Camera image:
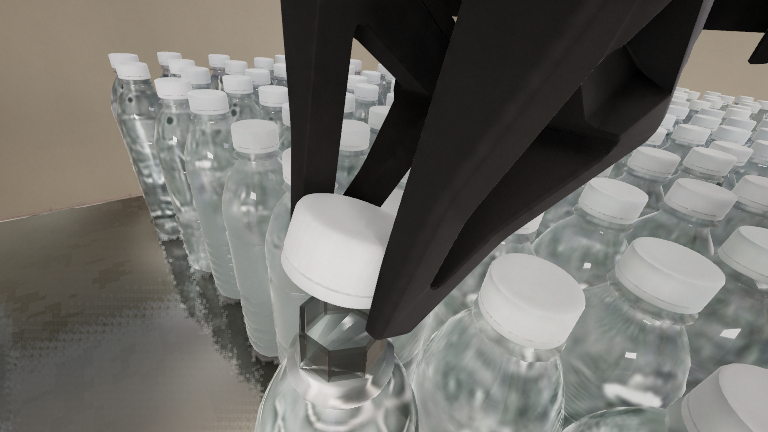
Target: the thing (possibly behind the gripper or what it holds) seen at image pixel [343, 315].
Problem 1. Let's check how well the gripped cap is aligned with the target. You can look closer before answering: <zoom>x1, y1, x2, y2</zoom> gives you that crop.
<zoom>260, 190, 470, 400</zoom>
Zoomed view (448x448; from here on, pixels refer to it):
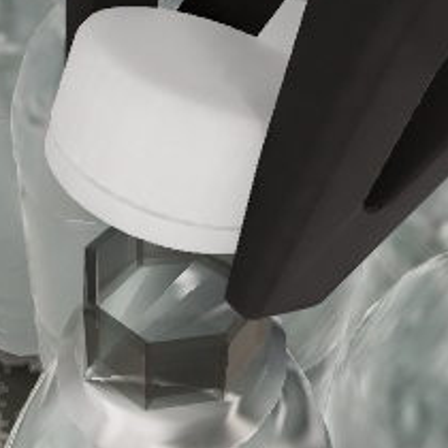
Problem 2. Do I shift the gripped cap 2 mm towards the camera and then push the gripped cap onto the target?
No. Swing the gripped cap's tail end 16° left and 12° towards the camera, pivoting on its lower end. Then make that move, and guide it straight on.
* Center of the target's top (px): [177, 267]
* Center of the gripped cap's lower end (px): [174, 171]
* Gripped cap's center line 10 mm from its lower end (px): [203, 92]
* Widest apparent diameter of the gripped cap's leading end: 261 px
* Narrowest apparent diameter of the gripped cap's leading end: 131 px
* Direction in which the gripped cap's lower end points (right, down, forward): [-0.34, 0.89, 0.30]
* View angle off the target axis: 40°
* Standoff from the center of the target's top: 14 mm
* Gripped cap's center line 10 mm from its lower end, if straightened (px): [177, 98]
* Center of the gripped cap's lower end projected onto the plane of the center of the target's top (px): [172, 256]
